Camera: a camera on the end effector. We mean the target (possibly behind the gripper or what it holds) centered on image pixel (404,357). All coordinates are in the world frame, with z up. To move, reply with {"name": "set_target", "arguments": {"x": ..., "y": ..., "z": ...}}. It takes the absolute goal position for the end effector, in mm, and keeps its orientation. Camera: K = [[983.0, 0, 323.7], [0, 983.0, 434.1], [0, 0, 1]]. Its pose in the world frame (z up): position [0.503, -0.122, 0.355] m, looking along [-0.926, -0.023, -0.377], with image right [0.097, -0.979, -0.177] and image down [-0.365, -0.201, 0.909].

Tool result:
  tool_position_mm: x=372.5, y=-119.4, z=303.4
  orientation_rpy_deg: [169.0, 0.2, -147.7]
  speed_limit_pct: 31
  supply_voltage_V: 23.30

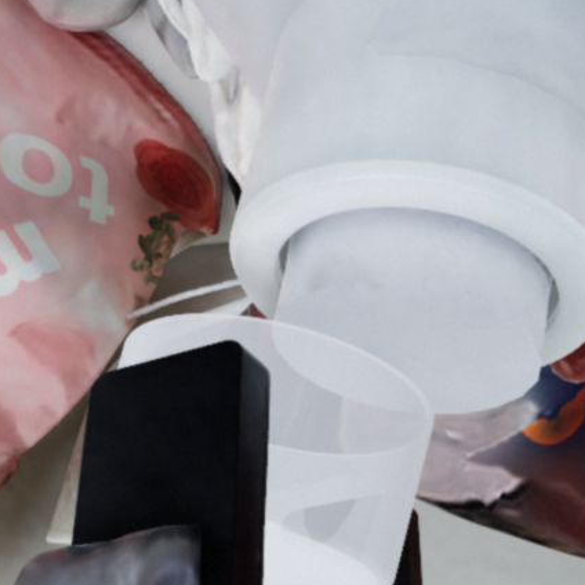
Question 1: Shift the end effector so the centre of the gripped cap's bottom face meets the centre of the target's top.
{"name": "set_target", "arguments": {"x": 374.0, "y": -136.6, "z": 294.2}}
